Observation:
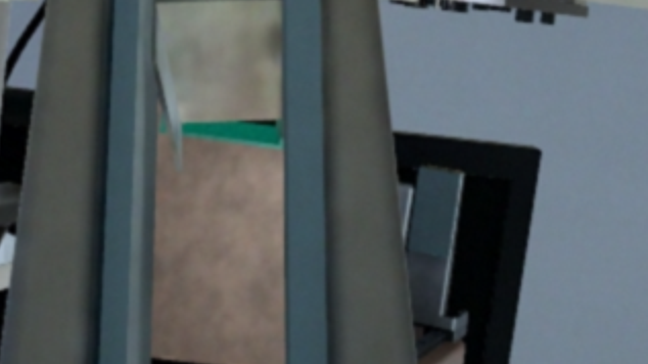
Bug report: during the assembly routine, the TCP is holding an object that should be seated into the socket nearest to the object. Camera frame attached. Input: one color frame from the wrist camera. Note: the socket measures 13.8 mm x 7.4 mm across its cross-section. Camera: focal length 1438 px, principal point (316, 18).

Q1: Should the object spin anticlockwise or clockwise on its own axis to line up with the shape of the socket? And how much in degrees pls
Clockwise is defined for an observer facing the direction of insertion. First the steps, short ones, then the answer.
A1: Across its leading end, its midline runs from (176, 144) to (288, 139)
Matched to the socket, that would run from (177, 135) to (287, 149)
So it's rolled about 10° anticlockwise
Final answer: Clockwise, 10°
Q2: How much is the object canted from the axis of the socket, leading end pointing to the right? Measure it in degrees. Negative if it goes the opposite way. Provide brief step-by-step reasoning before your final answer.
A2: Leading end at (232, 142)
30 mm back along its center line: (221, 46)
If it were straight, that would be at (231, 180)
The difference has a component of 9.4 px to the left
At about 10.81 px/mm, that's 9.4 / 10.81 = 0.9 mm
Its rear end leans asin(0.9 / 30) = 2° that way, so its leading end points to the right
Final answer: 2
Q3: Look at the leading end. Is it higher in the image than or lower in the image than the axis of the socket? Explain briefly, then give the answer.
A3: Leading end at (232, 142), socket at (228, 107)
Gap along the axis ≈ 11.7 mm
Pushed straight in, it lands at (232, 130)
Its miss has a component of 23.4 px toward the bottom of the picture
Scale that way ≈ 8.26 px/mm
Offset = 23.4 / 8.26 = 2.8 mm
Final answer: Lower
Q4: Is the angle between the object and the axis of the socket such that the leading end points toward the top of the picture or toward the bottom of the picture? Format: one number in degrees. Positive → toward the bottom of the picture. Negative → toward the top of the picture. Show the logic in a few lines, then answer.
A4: Leading end at (232, 142)
30 mm back along its center line: (221, 46)
If it were straight, that would be at (231, 180)
The difference has a component of 130.8 px toward the top of the picture
At about 10.77 px/mm, that's 130.8 / 10.77 = 12.1 mm
Its rear end leans asin(12.1 / 30) = 24° that way, so its leading end points toward the bottom of the picture
Final answer: 24
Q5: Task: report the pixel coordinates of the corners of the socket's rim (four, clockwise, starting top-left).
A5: (175, 69), (288, 84), (280, 145), (167, 129)
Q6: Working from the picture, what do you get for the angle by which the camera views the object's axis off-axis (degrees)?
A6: 17°
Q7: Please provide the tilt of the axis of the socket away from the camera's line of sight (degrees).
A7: 5°
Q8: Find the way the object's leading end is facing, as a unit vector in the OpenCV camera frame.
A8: [-0.02, 0.38, 0.93]
